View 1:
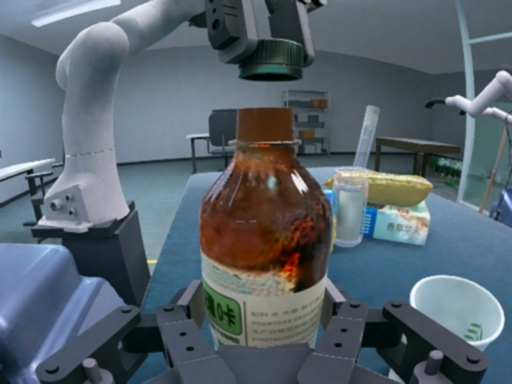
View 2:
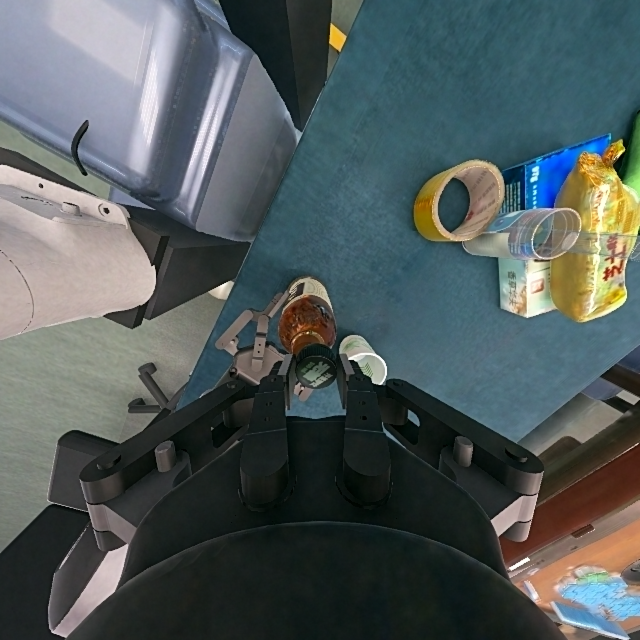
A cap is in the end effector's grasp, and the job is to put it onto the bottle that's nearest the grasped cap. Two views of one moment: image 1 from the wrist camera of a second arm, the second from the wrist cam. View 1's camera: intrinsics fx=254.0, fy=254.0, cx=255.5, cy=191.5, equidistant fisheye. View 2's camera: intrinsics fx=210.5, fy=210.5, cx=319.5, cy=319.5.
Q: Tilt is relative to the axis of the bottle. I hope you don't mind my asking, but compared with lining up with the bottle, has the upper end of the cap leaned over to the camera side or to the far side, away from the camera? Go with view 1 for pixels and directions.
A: Camera side
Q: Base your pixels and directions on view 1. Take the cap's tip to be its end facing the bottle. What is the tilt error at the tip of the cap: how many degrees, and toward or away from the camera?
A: 2° away from the camera
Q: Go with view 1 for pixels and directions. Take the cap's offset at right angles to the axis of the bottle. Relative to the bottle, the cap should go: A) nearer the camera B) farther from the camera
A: A
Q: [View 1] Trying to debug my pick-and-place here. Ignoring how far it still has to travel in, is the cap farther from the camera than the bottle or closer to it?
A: Farther
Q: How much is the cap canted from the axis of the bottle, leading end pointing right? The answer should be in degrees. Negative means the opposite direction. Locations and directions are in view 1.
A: -1
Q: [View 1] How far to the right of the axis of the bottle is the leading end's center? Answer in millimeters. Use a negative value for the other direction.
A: 2.4
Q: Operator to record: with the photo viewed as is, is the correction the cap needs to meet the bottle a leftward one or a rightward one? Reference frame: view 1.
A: Leftward
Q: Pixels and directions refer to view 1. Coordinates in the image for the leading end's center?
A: (270, 77)
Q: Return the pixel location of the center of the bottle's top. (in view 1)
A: (265, 109)
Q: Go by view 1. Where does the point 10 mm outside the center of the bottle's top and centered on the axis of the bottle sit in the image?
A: (265, 87)
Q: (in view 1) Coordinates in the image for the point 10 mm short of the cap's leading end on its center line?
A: (270, 57)
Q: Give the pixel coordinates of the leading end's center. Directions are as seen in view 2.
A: (316, 360)
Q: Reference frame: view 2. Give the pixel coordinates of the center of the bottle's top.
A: (307, 355)
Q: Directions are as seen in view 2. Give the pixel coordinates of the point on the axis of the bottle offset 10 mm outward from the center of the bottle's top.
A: (306, 361)
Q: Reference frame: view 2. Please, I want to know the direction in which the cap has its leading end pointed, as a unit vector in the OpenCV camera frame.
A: [-0.02, -0.40, 0.92]
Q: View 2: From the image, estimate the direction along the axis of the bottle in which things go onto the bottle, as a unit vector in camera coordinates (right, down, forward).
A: [-0.02, -0.36, 0.93]
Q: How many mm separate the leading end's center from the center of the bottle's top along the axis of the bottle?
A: 15.8 mm
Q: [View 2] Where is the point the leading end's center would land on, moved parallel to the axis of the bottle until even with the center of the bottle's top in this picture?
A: (315, 350)
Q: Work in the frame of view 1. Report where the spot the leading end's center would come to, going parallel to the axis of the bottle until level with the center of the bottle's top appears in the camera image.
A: (270, 109)
